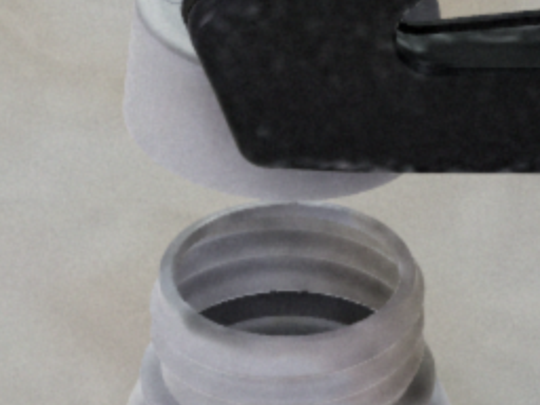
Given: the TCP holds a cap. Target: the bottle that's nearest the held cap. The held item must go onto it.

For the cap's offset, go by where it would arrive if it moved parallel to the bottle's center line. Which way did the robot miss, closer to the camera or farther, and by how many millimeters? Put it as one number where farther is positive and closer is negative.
+2.4 mm

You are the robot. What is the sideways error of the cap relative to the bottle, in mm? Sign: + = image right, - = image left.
-0.6 mm

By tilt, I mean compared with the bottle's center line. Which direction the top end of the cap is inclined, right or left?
It is inclined to the right.

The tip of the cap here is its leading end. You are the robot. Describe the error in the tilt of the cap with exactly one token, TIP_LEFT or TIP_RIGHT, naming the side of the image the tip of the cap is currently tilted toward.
TIP_LEFT
